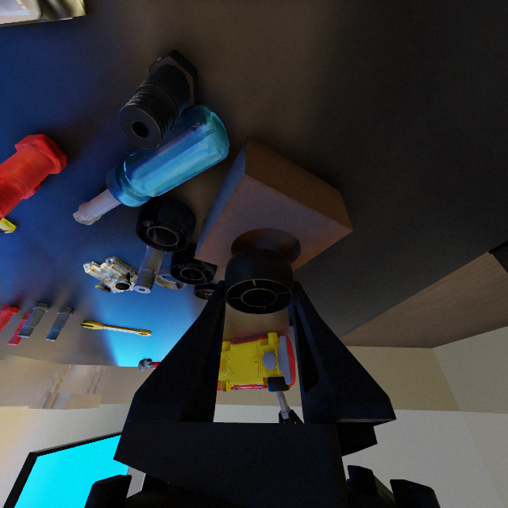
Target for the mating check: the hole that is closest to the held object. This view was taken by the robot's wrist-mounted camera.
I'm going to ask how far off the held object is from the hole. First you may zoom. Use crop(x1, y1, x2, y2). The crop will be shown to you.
crop(200, 180, 340, 320)
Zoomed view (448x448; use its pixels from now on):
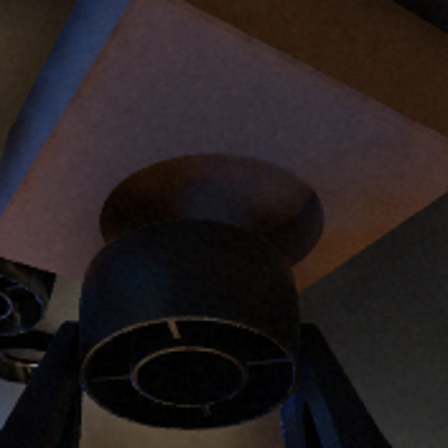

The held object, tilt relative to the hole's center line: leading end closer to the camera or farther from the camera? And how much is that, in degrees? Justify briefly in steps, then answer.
If it were straight, the held object would be seen about 59° from end-on
It's seen about 52° from end-on
Its tail end leans 59 - 52 = 7° closer to the camera, so its leading end points farther from the camera
Answer: 7° farther

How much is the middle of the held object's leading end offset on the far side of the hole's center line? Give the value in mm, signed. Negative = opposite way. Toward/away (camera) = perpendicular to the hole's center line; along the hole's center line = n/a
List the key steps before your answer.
Leading end at [188, 289], hole at [211, 229]
Gap along the axis ≈ 9.9 mm
Pushed straight in, it lands at [188, 253]
Its miss has a component of 23.2 px farther from the camera
Scale that way ≈ 2.55 px/mm
Offset = 23.2 / 2.55 = 9.1 mm
Answer: 9.1

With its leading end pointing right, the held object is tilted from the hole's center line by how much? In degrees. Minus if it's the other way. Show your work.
Leading end at [188, 289]
20 mm back along its center line: [189, 367]
If it were straight, that would be at [187, 373]
The difference has a component of 1.9 px right
At about 4.9 px/mm, that's 1.9 / 4.9 = 0.4 mm
Its tail end leans asin(0.4 / 20) = 1° that way, so its leading end points left
Answer: -1
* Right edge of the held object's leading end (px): [294, 288]
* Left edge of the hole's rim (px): [100, 229]
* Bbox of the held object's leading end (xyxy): [82, 216, 294, 347]
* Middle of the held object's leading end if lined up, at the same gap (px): [211, 267]
